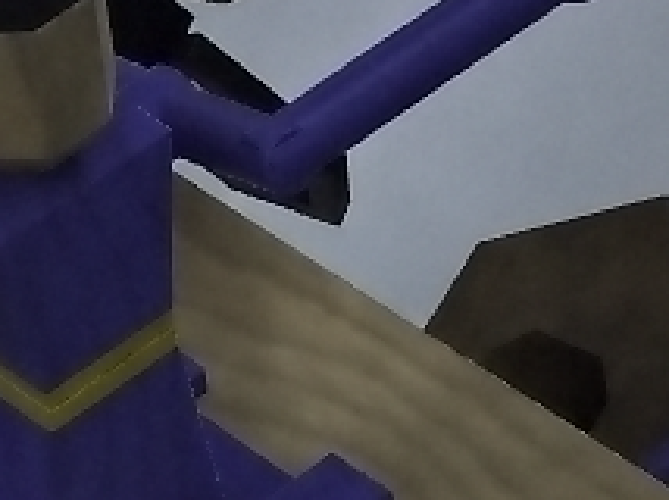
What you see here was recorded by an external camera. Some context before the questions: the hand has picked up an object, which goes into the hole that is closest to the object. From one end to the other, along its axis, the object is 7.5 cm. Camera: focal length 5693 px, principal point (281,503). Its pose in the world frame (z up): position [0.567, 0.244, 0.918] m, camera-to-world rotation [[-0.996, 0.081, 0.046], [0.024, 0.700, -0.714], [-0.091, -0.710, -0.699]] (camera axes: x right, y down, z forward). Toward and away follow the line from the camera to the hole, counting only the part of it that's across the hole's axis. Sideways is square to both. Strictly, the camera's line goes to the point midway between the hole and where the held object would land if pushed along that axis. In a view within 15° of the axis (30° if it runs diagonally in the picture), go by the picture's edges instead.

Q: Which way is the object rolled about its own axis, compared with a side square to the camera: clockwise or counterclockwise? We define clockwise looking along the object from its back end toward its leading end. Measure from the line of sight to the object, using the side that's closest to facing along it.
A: Counterclockwise

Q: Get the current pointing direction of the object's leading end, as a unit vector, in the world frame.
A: [-0.62, 0.01, -0.78]

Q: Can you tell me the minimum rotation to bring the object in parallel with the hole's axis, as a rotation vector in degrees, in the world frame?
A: [-6, -5, 5]

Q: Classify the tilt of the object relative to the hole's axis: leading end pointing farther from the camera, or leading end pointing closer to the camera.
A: Closer

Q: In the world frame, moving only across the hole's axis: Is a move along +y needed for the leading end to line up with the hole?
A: Yes

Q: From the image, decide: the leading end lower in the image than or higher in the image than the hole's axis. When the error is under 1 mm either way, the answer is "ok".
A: Higher

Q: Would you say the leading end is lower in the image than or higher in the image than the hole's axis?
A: Higher

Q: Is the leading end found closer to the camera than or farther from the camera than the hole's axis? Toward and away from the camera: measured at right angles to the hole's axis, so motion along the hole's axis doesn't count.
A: Farther

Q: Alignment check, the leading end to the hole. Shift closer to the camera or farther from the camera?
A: Closer
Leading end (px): (344,213)
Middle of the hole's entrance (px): (539,390)
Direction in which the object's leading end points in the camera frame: [0.69, 0.51, 0.51]
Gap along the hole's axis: 26.4 mm
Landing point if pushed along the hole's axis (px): (515,351)
